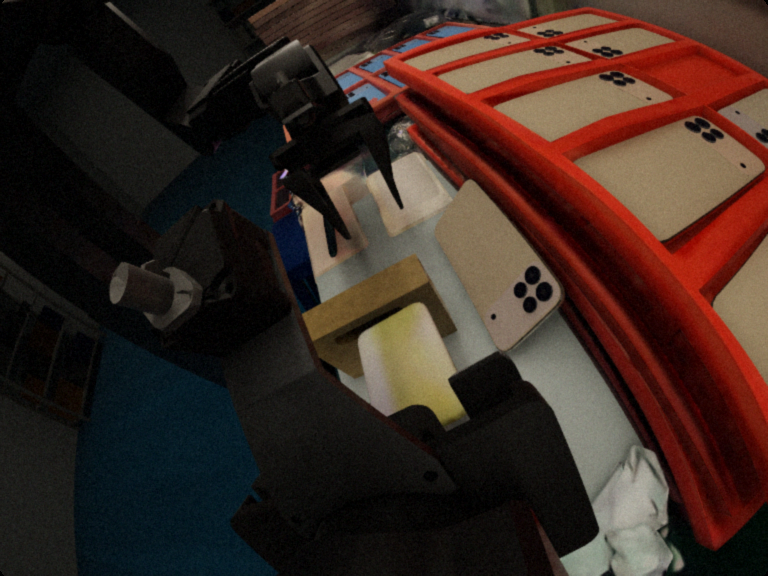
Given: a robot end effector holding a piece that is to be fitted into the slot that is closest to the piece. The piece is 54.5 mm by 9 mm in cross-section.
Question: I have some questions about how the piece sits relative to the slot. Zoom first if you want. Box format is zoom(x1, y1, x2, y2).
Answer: zoom(260, 210, 500, 450)
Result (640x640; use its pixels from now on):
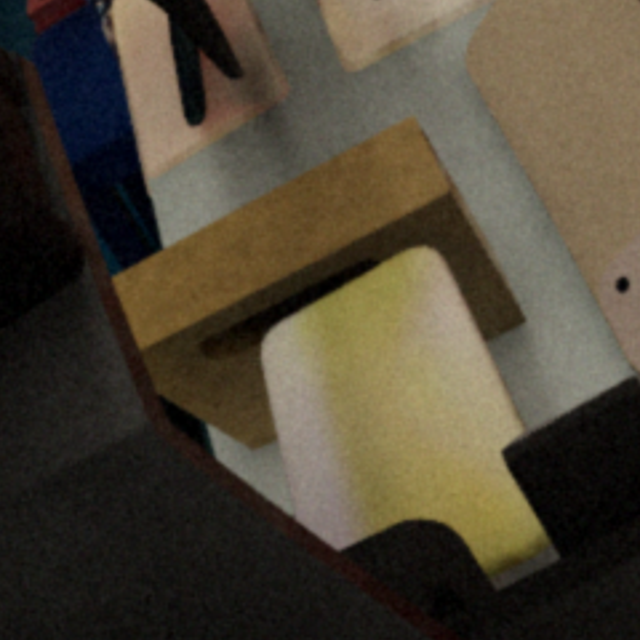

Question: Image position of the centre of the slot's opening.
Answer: (291, 312)

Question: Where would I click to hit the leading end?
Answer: (346, 291)

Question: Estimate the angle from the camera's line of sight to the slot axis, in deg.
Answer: 56

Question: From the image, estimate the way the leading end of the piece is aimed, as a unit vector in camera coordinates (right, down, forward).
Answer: [-0.21, -0.58, 0.79]

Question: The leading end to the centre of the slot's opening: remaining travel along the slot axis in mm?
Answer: 12 mm

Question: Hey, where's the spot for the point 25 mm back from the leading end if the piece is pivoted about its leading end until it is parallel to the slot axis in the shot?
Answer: (373, 371)

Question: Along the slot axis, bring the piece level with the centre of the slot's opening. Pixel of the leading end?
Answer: (334, 256)

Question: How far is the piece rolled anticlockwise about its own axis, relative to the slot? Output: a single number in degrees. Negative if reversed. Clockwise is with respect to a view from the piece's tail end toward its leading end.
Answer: 1

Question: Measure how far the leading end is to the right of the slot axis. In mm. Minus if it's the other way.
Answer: 16

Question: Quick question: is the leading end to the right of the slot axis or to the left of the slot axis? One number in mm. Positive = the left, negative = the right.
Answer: -16

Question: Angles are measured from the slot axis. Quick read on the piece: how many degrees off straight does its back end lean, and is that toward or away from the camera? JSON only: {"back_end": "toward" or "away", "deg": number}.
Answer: {"back_end": "toward", "deg": 12}

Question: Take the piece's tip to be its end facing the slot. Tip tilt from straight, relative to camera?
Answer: 12° away from the camera.

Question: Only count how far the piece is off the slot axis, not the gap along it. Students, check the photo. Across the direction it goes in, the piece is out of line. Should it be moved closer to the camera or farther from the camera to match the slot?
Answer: Farther
